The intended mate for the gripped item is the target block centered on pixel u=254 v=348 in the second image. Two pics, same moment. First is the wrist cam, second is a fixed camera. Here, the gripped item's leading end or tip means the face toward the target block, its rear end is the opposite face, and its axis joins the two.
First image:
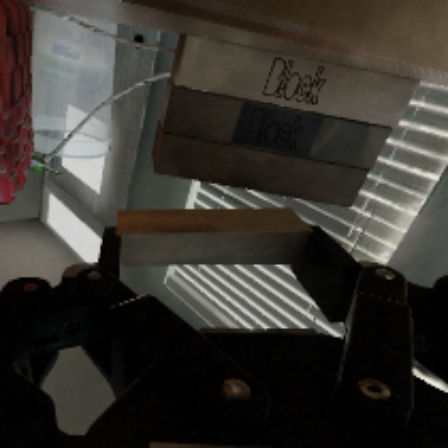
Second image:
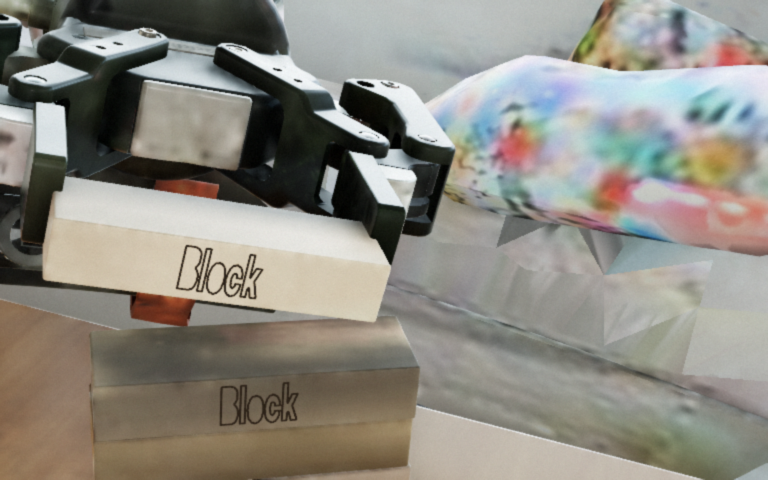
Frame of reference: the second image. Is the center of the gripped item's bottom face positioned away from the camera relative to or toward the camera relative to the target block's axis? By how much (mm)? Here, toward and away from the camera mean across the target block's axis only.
Away, 2 mm

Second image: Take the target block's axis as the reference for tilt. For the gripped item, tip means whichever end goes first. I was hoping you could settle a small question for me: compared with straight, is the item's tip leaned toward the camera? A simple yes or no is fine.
Yes

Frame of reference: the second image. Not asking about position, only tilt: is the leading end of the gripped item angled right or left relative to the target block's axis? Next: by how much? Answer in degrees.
Left, 11°

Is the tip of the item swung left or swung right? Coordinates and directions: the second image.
It's swung left.

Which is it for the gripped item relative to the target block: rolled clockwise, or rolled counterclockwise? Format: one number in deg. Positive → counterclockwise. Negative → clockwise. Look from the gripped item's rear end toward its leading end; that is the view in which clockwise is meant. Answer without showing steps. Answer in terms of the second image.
0
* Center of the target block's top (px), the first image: [245, 180]
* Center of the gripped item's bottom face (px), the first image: [208, 219]
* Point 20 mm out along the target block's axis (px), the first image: [229, 225]
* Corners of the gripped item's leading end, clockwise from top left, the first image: [117, 209], [290, 207], [314, 230], [115, 233]
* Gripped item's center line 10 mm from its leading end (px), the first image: [206, 241]
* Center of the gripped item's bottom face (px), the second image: [209, 278]
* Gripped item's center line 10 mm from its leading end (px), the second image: [218, 239]
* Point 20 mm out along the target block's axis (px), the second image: [257, 273]
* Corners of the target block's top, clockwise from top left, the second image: [88, 329], [396, 313], [422, 367], [91, 388]
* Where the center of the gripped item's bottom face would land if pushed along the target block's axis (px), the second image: [208, 344]
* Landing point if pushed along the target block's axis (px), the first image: [221, 178]
